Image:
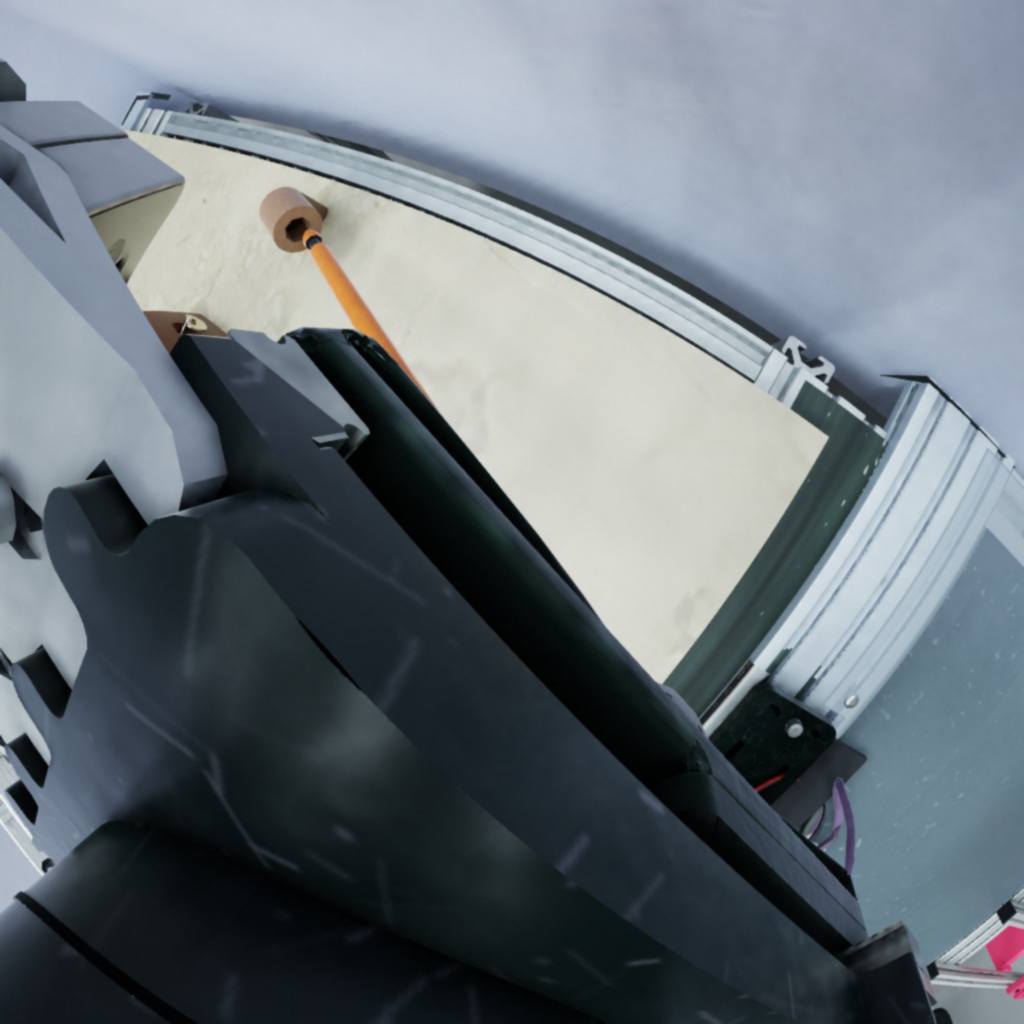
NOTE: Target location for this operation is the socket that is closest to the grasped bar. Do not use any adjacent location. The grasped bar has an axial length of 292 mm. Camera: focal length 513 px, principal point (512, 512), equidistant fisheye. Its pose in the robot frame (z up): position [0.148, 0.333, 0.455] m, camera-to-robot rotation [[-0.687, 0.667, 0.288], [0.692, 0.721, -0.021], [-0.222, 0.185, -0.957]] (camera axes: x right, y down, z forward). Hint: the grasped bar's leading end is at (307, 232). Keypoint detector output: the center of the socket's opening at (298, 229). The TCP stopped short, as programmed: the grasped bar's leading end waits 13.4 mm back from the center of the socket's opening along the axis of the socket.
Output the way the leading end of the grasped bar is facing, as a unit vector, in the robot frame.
[-0.04, -0.91, -0.40]
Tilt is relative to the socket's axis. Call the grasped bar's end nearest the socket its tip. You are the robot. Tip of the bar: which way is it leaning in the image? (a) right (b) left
a
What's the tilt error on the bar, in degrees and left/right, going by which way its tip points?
3° right
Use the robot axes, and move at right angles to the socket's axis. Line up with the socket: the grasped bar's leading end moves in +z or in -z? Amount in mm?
-z, 0.8 mm
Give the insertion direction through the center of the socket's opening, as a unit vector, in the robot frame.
[0.00, -0.92, -0.38]
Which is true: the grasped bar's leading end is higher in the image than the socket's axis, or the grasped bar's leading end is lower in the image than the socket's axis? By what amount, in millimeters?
higher, 2.7 mm
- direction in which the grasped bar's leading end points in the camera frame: [-0.52, -0.76, 0.40]
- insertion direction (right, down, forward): [-0.56, -0.74, 0.38]
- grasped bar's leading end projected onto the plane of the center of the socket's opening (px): (301, 224)
